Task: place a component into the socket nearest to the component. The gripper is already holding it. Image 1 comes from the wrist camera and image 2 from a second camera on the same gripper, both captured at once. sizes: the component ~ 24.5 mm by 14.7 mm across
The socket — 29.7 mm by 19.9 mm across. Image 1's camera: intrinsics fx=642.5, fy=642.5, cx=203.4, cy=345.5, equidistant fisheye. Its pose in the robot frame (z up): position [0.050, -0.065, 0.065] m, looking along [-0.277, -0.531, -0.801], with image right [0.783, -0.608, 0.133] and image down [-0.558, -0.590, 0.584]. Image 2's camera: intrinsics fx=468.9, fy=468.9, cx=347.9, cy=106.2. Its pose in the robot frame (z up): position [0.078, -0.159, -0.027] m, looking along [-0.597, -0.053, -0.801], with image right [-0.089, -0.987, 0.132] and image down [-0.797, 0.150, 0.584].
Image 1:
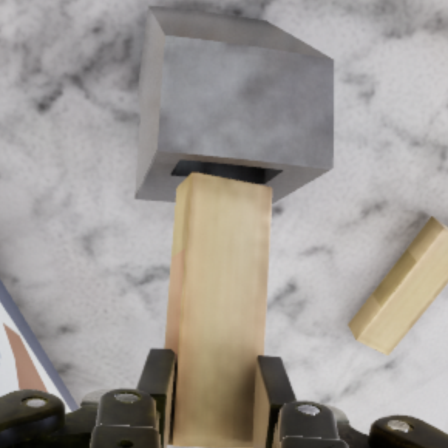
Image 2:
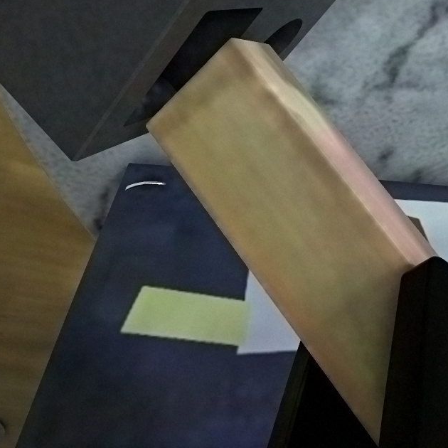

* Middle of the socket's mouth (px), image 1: (225, 172)
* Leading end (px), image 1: (224, 186)
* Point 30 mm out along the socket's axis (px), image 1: (220, 274)
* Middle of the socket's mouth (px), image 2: (195, 65)
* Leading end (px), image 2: (208, 82)
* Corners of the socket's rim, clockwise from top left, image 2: (207, 10), (264, 7), (187, 104), (121, 127)
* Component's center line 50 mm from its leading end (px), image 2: (372, 296)
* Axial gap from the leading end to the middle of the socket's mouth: 4.4 mm
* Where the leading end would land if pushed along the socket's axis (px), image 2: (193, 66)
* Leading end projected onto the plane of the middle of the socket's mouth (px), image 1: (224, 171)
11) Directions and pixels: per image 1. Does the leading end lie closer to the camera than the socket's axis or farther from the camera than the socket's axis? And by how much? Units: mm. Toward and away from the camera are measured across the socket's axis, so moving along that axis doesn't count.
Closer, 0.6 mm
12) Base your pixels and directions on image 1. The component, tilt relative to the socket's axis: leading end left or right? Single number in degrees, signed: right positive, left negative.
1
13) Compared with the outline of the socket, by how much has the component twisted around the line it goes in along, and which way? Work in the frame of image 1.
Clockwise, 8°.
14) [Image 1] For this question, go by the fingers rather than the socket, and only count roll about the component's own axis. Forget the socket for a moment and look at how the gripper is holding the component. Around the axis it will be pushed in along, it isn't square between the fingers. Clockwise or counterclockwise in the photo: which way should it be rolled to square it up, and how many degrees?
counterclockwise, 18 degrees
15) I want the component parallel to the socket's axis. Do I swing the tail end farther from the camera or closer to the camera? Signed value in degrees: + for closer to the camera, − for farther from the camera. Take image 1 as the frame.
-7
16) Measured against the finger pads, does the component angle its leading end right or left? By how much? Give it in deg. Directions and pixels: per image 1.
0°
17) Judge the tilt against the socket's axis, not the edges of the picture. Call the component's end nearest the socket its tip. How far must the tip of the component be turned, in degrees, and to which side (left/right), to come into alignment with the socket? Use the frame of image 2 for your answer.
6 degrees, left
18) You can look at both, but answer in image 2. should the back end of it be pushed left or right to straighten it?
right
